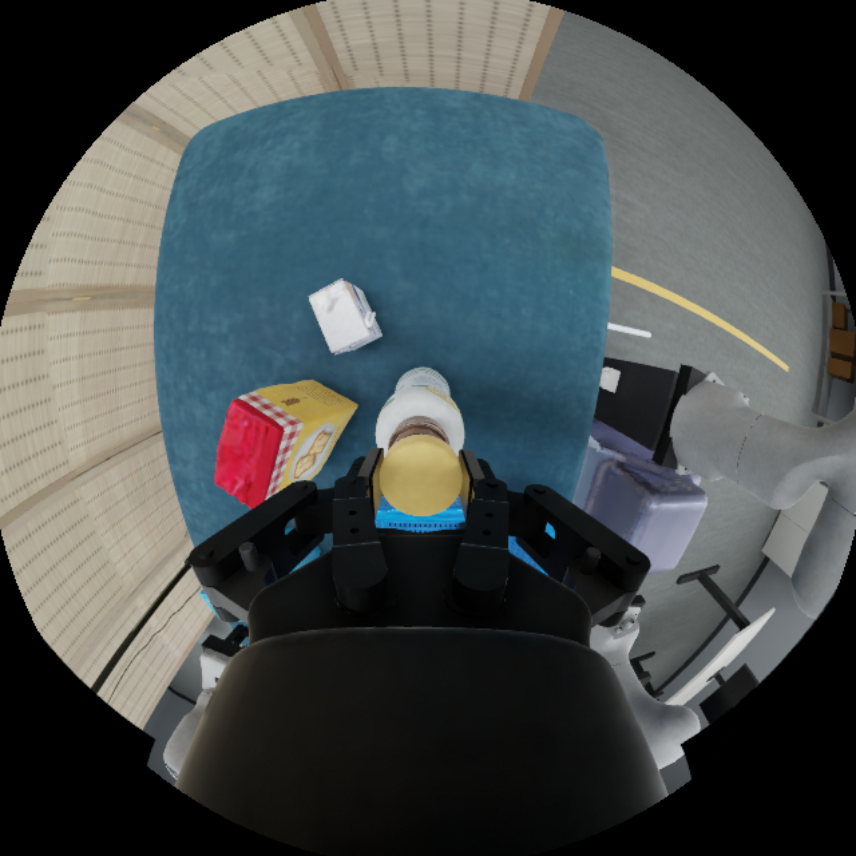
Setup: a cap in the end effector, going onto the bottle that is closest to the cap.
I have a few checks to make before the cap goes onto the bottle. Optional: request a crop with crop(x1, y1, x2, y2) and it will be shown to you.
crop(350, 410, 490, 550)
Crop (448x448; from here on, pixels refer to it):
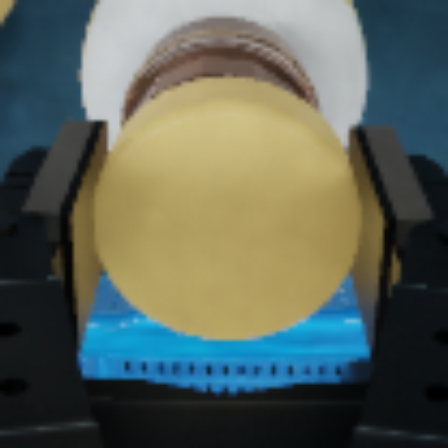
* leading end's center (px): (227, 193)
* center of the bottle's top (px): (219, 163)
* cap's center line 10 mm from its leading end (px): (226, 221)
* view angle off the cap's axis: 25 degrees
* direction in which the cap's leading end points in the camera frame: [0.00, -0.30, 0.96]
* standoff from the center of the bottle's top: 18.8 mm
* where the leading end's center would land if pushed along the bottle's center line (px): (229, 148)

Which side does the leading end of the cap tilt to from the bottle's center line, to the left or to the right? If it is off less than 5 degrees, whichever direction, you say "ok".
ok

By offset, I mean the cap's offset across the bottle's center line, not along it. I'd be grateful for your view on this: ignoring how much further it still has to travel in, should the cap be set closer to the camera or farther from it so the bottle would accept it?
farther

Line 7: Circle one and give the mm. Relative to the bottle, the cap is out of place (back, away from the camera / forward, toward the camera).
Forward, toward the camera, 3.1 mm
